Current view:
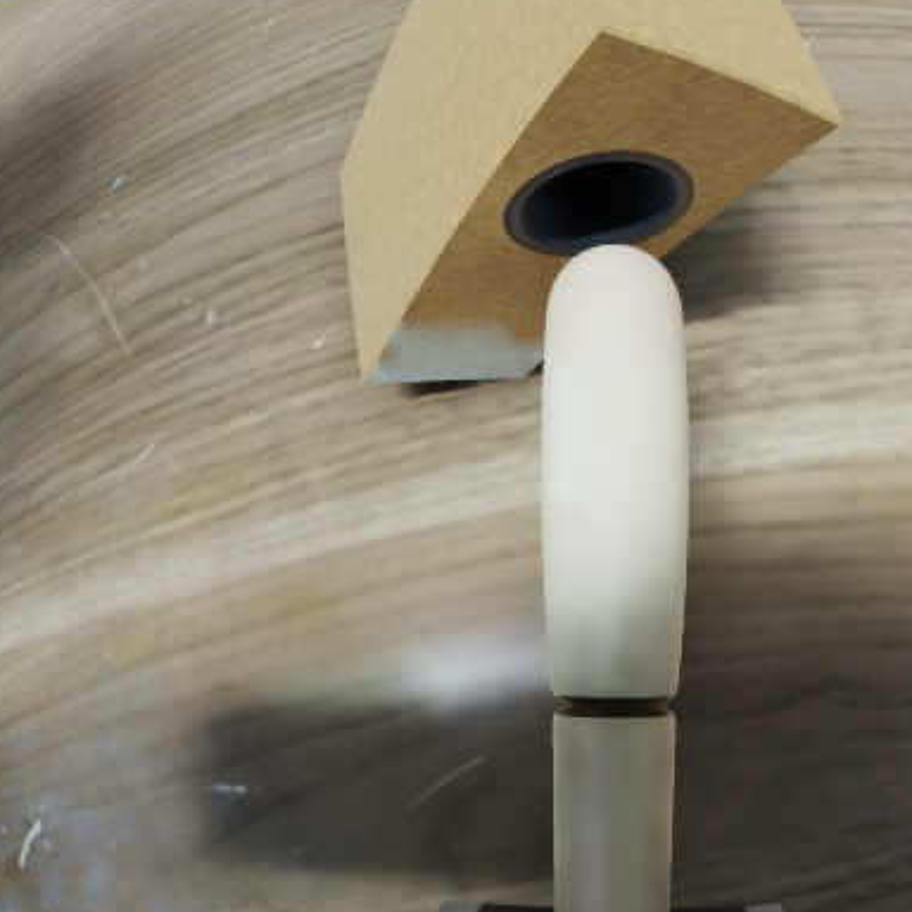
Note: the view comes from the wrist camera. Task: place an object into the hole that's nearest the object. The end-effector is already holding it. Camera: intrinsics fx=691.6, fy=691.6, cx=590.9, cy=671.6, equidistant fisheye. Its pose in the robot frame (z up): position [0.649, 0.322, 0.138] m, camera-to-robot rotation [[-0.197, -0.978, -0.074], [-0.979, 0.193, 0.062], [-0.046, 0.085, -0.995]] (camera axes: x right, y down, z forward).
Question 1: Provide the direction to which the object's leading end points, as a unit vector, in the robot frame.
[0.98, -0.20, -0.07]
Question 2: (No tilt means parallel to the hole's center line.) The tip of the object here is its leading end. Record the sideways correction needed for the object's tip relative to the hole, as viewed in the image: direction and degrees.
Left, 11°
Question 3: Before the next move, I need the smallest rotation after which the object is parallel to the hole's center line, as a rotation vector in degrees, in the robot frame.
[0, -4, 12]
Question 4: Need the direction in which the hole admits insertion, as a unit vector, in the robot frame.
[1.00, 0.00, 0.00]
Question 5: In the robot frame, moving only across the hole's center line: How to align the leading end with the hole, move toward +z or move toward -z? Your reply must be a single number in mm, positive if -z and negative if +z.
-0.3
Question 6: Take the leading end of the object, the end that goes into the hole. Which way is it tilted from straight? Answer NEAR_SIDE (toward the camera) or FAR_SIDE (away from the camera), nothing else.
FAR_SIDE
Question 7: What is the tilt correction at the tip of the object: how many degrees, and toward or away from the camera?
5° toward the camera
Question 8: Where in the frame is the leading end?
(614, 256)
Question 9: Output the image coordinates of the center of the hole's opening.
(599, 208)
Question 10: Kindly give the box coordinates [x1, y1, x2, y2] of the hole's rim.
[519, 160, 679, 249]
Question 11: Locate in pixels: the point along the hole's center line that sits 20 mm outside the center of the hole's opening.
(633, 340)
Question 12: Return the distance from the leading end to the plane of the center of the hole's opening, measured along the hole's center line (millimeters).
7.6
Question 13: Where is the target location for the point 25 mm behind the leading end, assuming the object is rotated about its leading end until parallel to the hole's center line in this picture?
(657, 436)
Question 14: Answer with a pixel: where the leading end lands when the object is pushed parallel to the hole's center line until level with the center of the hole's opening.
(601, 209)
